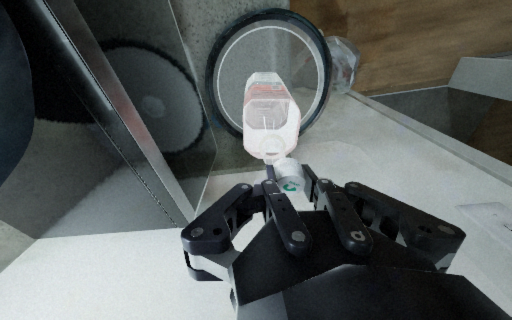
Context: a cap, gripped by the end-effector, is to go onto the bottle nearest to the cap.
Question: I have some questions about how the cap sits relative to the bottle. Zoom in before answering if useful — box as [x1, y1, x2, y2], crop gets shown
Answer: [240, 110, 340, 210]
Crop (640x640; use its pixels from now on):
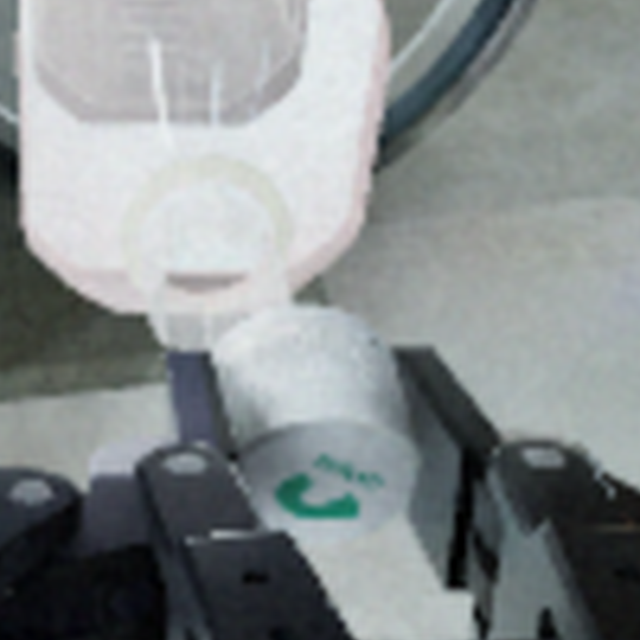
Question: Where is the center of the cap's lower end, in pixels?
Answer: (293, 375)
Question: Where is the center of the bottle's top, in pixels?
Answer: (218, 302)
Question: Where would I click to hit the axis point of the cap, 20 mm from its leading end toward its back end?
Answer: (312, 471)
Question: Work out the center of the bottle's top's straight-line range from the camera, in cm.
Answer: 17.9 cm
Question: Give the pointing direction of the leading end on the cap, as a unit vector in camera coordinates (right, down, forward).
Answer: [0.00, -0.67, 0.74]
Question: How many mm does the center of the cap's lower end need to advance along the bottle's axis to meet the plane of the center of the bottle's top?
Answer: 13.1 mm
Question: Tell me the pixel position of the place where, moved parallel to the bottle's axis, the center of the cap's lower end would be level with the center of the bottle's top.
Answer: (282, 328)
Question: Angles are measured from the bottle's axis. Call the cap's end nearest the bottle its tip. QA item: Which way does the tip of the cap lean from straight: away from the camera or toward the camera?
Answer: The tip leans 6° toward the camera.
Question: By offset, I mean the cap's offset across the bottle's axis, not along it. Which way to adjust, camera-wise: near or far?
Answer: Near.
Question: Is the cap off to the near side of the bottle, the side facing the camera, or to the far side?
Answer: far
